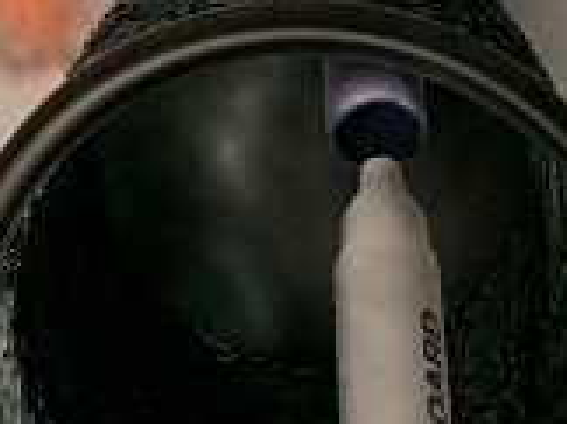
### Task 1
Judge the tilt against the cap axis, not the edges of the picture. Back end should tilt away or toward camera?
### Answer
away

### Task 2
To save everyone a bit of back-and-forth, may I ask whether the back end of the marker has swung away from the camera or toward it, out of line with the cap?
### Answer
Toward

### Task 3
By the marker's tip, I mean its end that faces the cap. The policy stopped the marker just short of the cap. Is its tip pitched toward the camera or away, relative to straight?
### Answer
Its tip is pitched away from the camera.

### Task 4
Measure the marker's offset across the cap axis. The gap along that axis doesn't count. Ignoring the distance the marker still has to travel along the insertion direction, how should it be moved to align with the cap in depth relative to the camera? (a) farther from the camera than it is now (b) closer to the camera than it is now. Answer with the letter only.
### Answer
a
